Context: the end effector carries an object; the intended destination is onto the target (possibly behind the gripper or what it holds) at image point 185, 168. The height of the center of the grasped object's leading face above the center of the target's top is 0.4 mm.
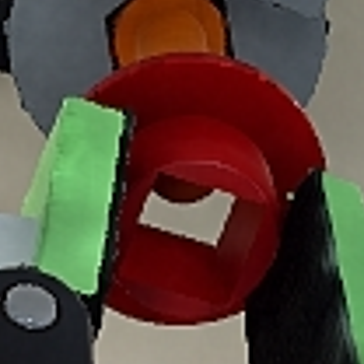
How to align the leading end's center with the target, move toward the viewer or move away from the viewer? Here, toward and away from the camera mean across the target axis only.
toward

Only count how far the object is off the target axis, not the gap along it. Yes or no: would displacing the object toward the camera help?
Yes
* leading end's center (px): (185, 184)
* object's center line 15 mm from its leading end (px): (192, 236)
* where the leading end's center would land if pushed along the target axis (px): (185, 182)
